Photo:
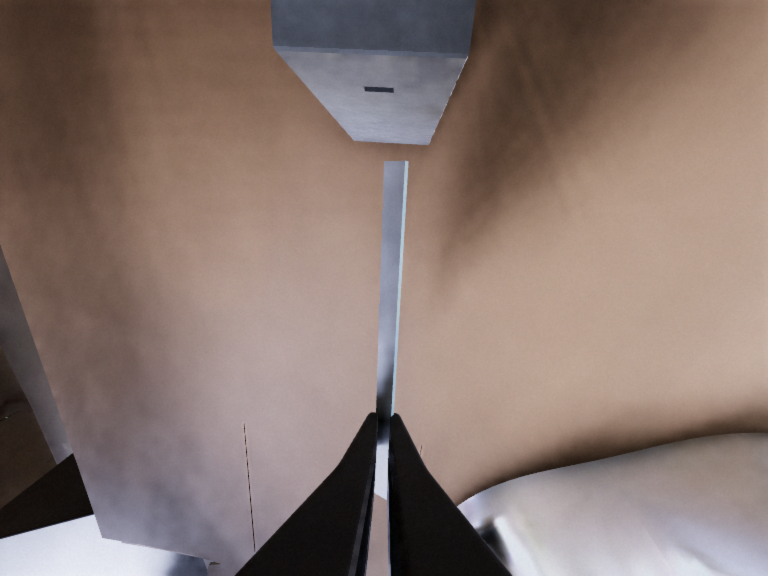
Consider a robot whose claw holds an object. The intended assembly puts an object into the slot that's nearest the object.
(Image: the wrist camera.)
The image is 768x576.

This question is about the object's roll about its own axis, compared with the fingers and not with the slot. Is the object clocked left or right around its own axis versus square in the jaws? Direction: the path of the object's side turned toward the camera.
left
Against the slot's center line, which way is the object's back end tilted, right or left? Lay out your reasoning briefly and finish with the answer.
Leading end at (396, 161)
50 mm back along its center line: (388, 335)
If it were straight, that would be at (383, 335)
The difference has a component of 4.4 px right
At about 3.19 px/mm, that's 4.4 / 3.19 = 1.4 mm
Its back end leans asin(1.4 / 50) = 2° that way, so its leading end points left
Answer: right
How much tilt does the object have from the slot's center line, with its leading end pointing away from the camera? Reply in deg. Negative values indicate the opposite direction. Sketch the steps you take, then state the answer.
If it were straight, the object would be seen about 83° from end-on
It's seen about 84° from end-on
Its back end leans 84 - 83 = 1° away from the camera, so its leading end points towards the camera
Answer: -1
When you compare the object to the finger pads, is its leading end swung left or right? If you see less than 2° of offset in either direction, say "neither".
neither
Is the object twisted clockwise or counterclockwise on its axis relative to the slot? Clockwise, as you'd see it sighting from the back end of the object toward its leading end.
counterclockwise
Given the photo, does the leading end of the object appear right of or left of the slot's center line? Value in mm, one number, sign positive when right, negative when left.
5.3
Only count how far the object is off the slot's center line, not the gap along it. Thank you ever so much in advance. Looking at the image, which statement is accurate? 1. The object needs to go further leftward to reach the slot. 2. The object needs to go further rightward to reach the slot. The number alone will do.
1
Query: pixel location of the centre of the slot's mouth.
(378, 89)
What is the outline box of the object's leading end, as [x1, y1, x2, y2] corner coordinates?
[384, 160, 408, 162]
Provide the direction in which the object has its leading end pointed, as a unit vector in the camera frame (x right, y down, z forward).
[0.04, -0.95, -0.32]
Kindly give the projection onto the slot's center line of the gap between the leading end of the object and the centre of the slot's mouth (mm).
15.6
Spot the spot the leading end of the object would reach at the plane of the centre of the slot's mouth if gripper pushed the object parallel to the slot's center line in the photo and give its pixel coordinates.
(401, 90)
